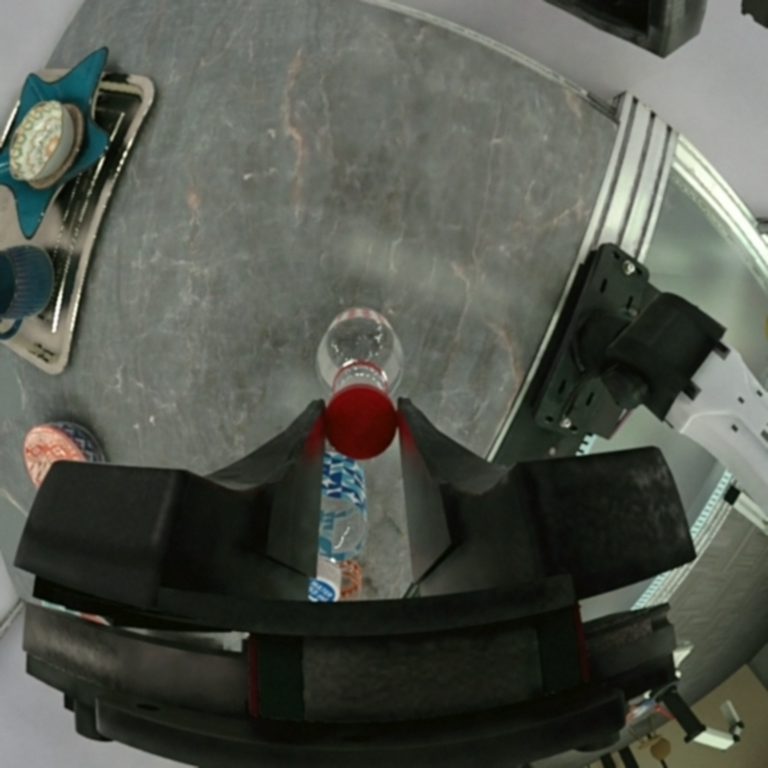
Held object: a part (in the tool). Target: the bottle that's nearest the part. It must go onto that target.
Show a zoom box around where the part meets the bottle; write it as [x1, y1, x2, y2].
[260, 320, 420, 480]
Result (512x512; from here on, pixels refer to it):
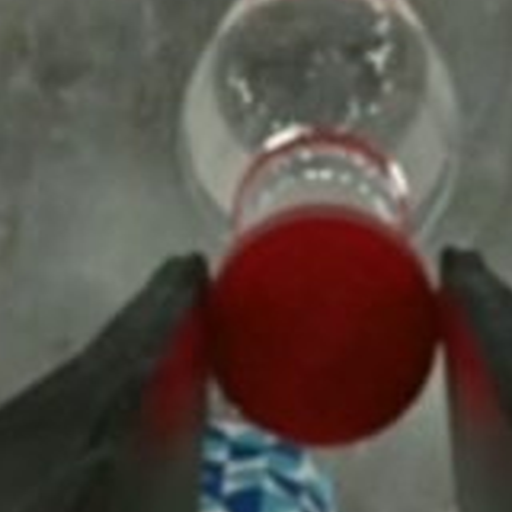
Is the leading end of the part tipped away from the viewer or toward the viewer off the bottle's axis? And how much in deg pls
10 degrees away
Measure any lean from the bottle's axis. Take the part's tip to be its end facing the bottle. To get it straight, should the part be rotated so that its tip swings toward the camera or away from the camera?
Toward the camera
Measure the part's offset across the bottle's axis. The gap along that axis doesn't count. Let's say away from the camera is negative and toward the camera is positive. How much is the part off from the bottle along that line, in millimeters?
+2 mm
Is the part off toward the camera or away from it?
toward
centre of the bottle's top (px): (320, 244)
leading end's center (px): (321, 317)
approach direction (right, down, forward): [-0.06, -0.28, 0.96]
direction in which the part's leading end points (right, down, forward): [-0.06, -0.12, 0.99]
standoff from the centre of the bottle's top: 34 mm
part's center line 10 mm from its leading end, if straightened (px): (322, 349)
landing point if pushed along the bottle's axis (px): (321, 233)
